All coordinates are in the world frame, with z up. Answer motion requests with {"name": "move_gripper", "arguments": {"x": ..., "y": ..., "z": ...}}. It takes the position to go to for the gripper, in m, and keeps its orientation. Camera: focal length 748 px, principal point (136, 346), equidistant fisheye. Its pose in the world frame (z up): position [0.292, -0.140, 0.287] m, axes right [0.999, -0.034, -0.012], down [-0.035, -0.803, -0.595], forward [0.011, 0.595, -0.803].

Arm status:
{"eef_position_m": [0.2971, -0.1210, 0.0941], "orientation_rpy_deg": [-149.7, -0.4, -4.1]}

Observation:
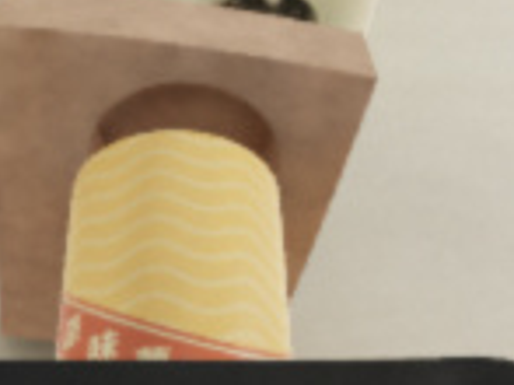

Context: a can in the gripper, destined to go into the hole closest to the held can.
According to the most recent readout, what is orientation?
[-149.7, -0.4, -4.1]
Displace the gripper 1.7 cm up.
{"name": "move_gripper", "arguments": {"x": 0.2971, "y": -0.1210, "z": 0.1111}}
